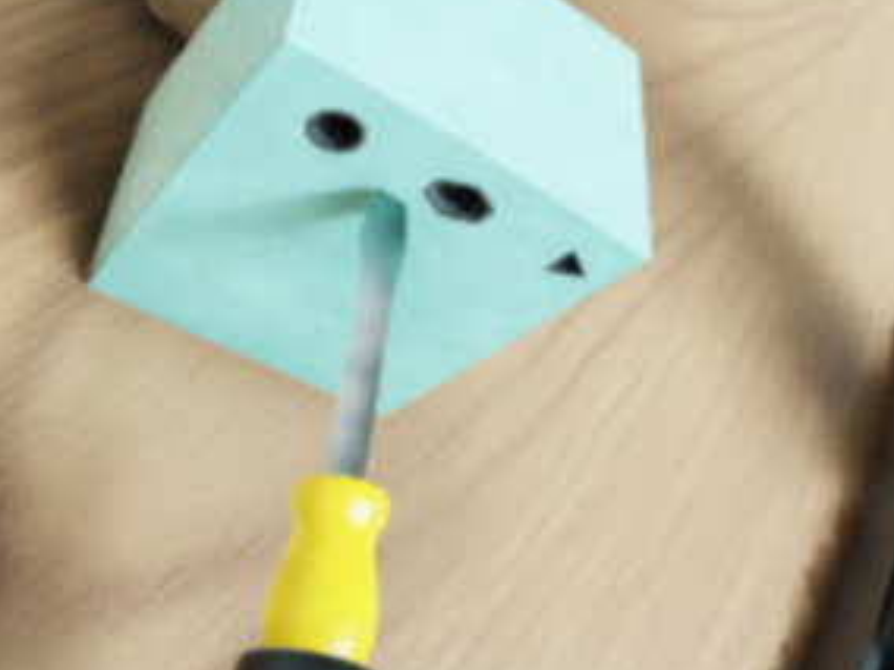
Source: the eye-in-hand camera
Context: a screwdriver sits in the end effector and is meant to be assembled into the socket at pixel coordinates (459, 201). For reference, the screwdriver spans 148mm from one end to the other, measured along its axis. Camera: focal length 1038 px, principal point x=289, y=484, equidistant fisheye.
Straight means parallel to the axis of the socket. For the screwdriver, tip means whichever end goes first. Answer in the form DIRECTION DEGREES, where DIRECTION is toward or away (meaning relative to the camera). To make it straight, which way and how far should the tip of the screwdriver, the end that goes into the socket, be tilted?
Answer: away 4.2
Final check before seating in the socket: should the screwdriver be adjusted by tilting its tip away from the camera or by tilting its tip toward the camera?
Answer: It should be adjusted by tilting its tip 4.2° away from the camera.
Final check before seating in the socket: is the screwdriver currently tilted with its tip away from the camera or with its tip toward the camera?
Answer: It is tilted with its tip 4.2° toward the camera.
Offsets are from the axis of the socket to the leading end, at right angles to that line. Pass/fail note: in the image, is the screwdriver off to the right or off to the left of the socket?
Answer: Off to the left
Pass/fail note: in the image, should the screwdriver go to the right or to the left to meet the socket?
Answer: To the right
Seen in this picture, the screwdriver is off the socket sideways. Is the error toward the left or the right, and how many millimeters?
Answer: Toward the left, 9.9 mm
